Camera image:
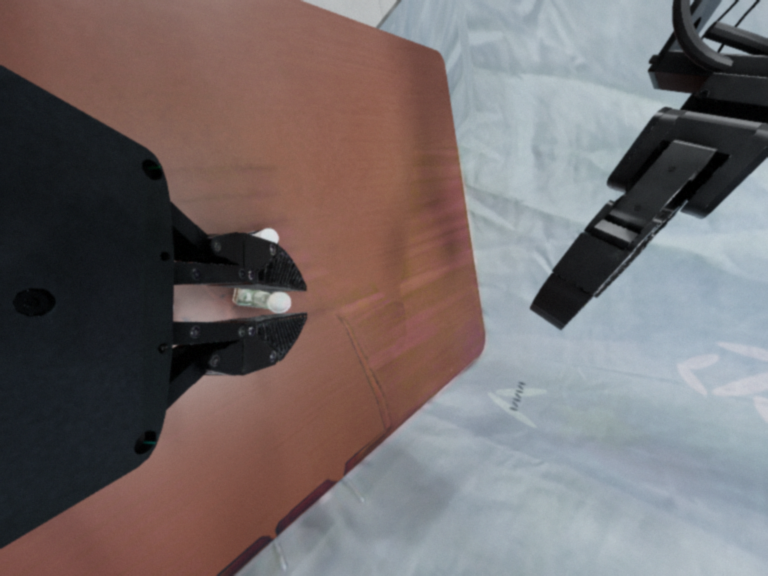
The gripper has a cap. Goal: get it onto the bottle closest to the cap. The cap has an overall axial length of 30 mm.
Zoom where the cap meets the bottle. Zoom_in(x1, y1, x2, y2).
zoom_in(230, 270, 330, 370)
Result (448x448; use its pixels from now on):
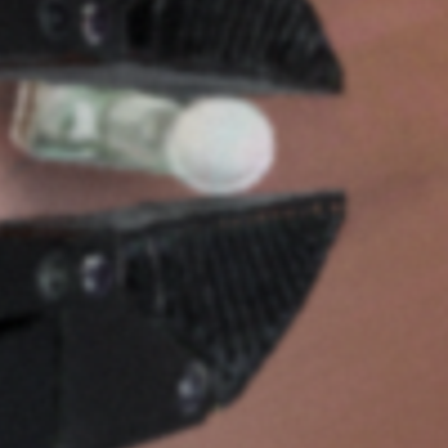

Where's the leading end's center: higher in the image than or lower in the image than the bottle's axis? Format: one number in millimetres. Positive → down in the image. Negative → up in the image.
-0.2

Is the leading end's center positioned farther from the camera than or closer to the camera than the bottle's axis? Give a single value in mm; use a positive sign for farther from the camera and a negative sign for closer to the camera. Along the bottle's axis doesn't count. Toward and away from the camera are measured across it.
+0.4

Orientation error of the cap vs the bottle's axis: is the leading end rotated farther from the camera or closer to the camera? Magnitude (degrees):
15 deg farther

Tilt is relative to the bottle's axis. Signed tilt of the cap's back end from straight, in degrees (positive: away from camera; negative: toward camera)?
-15°

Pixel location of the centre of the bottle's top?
(167, 132)

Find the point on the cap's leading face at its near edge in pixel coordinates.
(166, 131)

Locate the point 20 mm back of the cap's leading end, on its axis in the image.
(218, 145)

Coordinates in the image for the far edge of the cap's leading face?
(258, 158)

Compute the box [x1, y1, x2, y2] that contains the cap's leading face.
[164, 100, 260, 189]

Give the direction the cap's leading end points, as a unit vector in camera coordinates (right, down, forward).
[-0.42, 0.05, 0.91]

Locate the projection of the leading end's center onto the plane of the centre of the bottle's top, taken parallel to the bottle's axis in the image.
(169, 132)

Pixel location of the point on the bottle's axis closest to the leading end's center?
(211, 145)
